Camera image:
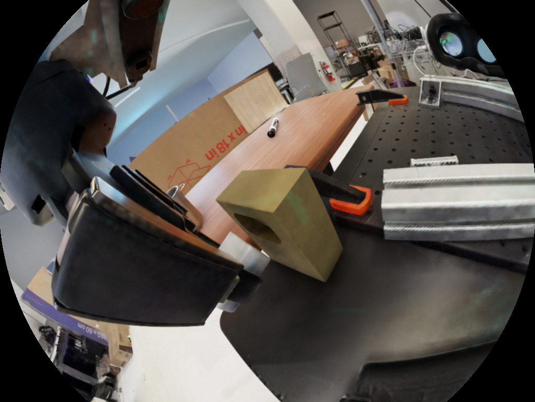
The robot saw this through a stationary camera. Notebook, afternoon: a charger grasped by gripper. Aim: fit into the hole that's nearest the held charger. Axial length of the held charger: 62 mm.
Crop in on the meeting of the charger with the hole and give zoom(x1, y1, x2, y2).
zoom(210, 180, 310, 280)
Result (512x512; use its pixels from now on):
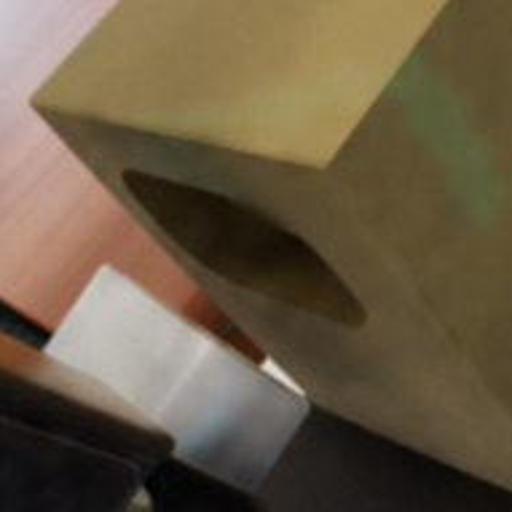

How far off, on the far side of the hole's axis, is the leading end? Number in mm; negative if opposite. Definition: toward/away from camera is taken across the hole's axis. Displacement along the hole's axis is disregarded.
5.0

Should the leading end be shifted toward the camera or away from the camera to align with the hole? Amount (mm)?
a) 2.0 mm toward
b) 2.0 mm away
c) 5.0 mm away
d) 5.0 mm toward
d

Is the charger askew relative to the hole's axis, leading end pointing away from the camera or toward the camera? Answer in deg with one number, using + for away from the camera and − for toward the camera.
-11

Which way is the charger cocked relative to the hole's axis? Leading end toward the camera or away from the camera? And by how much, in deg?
toward, 11 deg

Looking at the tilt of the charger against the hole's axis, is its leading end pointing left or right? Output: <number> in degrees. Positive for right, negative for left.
-3
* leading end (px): (203, 330)
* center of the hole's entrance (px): (237, 247)
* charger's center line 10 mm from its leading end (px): (164, 387)
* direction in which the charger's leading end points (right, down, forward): [0.55, -0.80, 0.23]
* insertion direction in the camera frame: [0.56, -0.72, 0.40]
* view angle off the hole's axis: 75 deg
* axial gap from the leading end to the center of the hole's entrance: 11.3 mm
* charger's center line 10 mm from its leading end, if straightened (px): (161, 386)
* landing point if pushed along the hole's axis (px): (249, 268)
